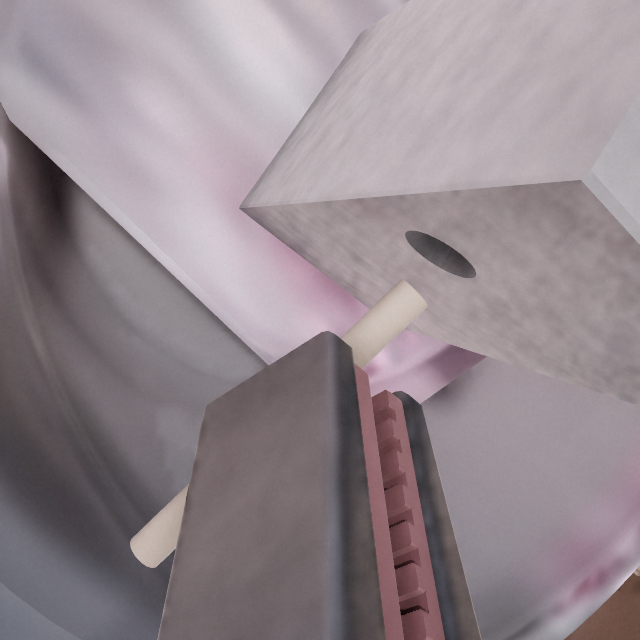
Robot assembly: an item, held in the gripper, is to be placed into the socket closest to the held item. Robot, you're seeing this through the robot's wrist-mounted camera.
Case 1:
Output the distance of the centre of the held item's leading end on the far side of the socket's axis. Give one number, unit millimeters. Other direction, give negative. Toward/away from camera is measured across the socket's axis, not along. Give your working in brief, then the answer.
Leading end at (414, 292), socket at (439, 254)
Gap along the axis ≈ 5.3 mm
Pushed straight in, it lands at (436, 258)
Its miss has a component of 5.1 px farther from the camera
Scale that way ≈ 2.26 px/mm
Offset = 5.1 / 2.26 = 2.3 mm
Final answer: 2.3

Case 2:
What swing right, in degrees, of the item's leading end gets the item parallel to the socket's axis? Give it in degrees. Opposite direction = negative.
-13

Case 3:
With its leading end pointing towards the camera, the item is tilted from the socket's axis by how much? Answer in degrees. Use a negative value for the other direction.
5
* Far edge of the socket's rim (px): (433, 264)
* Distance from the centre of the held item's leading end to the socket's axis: 2.2 mm
